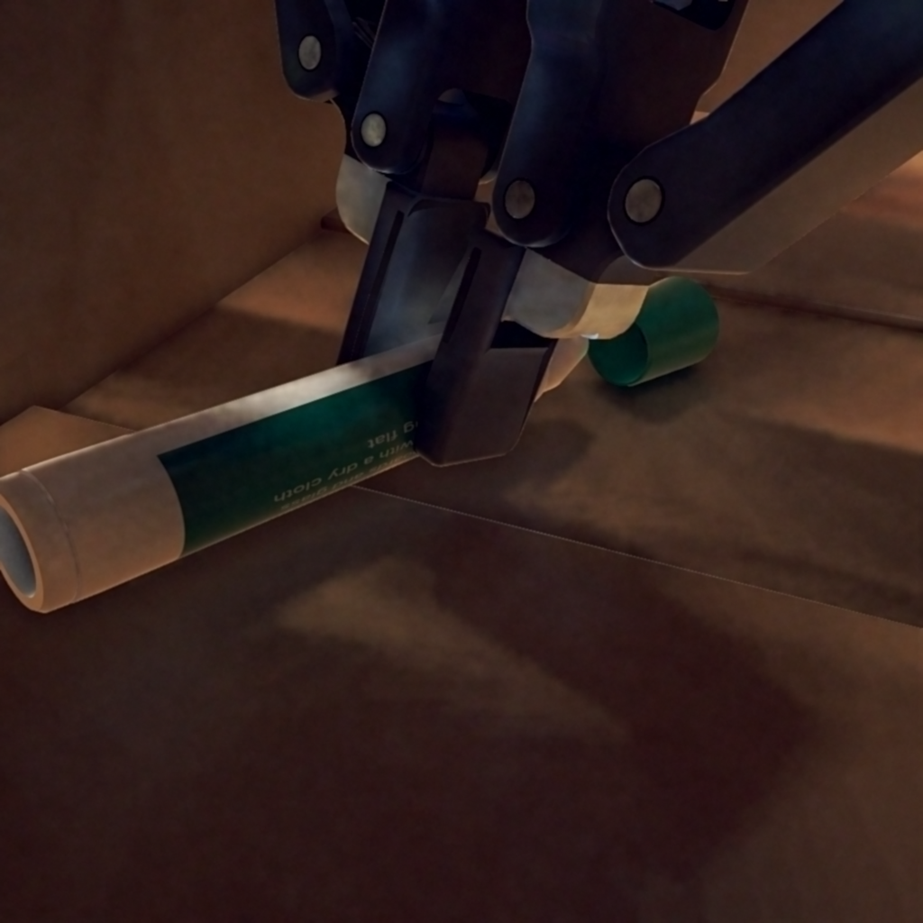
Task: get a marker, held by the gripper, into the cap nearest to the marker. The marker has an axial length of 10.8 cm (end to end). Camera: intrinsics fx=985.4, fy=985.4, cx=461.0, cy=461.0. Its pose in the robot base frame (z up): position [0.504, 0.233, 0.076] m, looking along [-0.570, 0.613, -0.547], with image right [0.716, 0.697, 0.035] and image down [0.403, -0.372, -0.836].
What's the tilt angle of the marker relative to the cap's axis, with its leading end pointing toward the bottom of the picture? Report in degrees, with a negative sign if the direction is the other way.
1
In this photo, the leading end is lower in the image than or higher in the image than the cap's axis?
Higher
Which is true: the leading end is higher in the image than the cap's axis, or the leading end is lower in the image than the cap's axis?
Higher
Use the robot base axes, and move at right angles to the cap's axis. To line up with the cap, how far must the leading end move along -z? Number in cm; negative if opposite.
0.39
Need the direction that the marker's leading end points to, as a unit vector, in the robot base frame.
[0.01, 1.00, -0.06]
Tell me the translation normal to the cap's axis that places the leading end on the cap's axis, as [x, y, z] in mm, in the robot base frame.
[3.0, -0.2, -3.9]
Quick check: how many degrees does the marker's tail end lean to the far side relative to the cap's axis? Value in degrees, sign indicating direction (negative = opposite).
0
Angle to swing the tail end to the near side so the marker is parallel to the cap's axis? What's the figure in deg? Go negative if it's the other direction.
0
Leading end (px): (572, 339)
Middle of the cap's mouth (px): (617, 347)
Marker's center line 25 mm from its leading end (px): (482, 373)
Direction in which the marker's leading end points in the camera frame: [0.70, -0.32, 0.64]
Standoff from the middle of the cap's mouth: 1.14 cm
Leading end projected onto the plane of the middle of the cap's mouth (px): (607, 325)
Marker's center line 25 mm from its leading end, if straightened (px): (483, 375)
